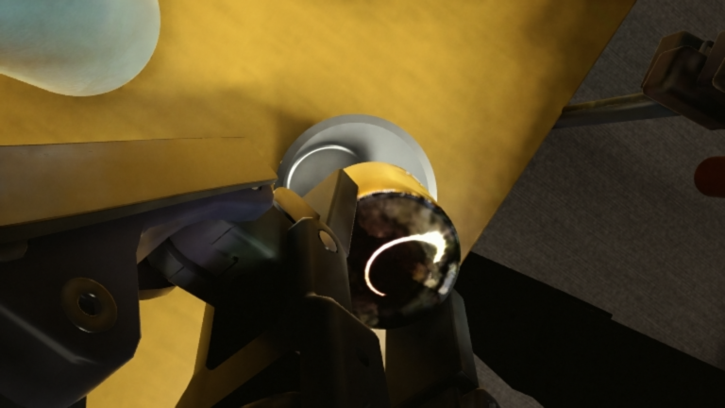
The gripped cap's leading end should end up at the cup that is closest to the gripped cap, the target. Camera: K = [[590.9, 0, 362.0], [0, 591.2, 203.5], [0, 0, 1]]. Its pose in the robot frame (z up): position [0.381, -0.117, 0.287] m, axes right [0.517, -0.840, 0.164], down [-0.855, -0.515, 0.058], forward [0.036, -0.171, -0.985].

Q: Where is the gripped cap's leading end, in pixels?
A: (371, 223)
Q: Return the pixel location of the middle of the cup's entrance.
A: (356, 197)
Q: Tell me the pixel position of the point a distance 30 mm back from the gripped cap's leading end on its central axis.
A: (388, 266)
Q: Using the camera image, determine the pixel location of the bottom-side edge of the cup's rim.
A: (356, 271)
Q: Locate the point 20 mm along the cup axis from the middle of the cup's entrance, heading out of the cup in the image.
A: (366, 200)
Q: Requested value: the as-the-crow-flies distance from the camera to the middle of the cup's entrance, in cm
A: 20.6 cm
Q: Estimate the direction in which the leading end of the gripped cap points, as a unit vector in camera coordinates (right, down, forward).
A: [-0.12, -0.32, 0.94]
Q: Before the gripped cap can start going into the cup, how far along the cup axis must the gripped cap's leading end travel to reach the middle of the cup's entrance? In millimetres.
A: Hard to tell from nearly end-on: probably 23 to 45 mm. A look from the side would settle it.
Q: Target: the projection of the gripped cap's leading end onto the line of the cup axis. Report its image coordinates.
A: (374, 202)
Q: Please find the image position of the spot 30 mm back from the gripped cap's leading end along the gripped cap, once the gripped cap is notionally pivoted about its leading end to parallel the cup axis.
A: (393, 234)
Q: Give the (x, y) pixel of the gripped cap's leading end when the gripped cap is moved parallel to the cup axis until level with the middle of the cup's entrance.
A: (353, 214)
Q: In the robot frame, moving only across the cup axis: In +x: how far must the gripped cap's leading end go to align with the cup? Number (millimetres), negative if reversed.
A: 6
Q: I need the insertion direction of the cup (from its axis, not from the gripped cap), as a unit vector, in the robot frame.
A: [0.00, 0.00, -1.00]
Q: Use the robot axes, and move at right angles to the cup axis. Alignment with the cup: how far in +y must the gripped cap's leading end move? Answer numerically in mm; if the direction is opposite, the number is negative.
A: 2
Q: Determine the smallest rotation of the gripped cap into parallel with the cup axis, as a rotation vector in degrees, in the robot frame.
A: [-6, 14, 0]
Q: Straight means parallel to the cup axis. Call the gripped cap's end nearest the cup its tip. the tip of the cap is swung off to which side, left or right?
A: right
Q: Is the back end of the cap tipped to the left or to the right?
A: left
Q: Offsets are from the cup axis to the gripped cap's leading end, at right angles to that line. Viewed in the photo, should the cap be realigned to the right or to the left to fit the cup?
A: Right
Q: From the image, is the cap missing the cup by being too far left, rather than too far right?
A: Yes
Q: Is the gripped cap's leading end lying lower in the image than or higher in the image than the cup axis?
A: lower
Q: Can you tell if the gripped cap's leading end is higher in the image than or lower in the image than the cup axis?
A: lower
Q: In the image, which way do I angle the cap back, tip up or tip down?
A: Tip down
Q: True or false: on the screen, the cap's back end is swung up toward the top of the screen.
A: False
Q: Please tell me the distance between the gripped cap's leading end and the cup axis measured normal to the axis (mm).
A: 6 mm
